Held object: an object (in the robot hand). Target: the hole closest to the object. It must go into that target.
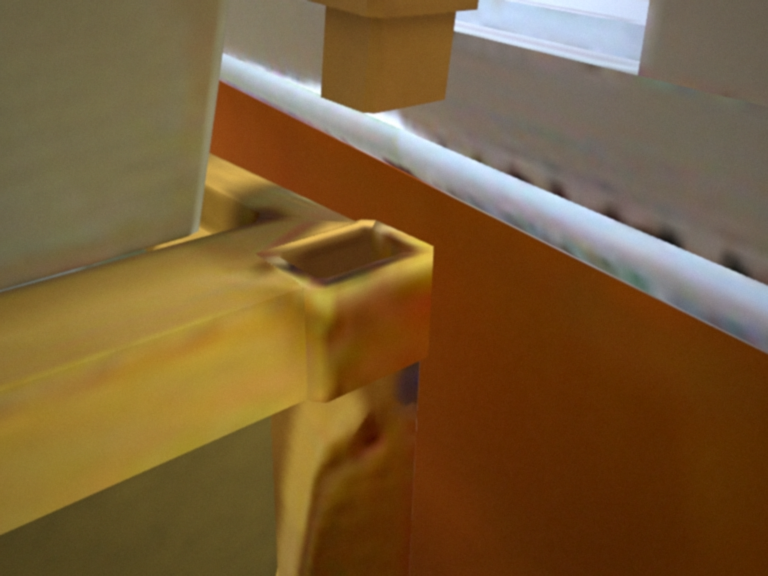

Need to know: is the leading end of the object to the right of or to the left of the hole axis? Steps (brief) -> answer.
Bottom at [384, 97], hole at [345, 251]
Gap along the axis ≈ 33.9 mm
Pushed straight in, it lands at [381, 240]
Its miss has a component of 36.1 px to the right
Scale that way ≈ 4.29 px/mm
Offset = 36.1 / 4.29 = 8.4 mm
=> Right
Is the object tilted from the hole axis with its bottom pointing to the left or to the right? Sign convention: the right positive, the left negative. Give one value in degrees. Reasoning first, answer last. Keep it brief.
Bottom at [384, 97]
10 mm back along its center line: [388, 50]
If it were straight, that would be at [385, 50]
The difference has a component of 3.4 px to the right
At about 4.69 px/mm, that's 3.4 / 4.69 = 0.7 mm
Its upper end leans asin(0.7 / 10) = 4° that way, so its bottom points to the left
=> -4
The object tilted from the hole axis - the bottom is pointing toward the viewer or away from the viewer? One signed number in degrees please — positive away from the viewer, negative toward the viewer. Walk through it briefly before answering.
If it were straight, the object would be seen about 77° from end-on
It's seen about 75° from end-on
Its upper end leans 77 - 75 = 2° toward the viewer, so its bottom points away from the viewer
=> 2
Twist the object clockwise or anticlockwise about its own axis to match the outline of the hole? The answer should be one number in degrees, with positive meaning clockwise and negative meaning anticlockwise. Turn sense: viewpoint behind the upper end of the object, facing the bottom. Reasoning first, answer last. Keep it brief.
Across its bottom, its midline runs from [358, 88] to [411, 106]
Matched to the hole, that would run from [361, 87] to [408, 106]
So it's rolled about 6° anticlockwise
=> 6
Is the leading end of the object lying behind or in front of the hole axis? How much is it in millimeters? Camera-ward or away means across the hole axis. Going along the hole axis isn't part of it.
Behind, 7.1 mm
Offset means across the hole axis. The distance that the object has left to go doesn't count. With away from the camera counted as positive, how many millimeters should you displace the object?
-7.1 mm
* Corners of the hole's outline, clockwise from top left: [274, 254], [366, 226], [414, 249], [319, 280]
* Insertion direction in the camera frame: [-0.02, 0.89, 0.45]
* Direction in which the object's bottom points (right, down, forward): [-0.09, 0.88, 0.47]
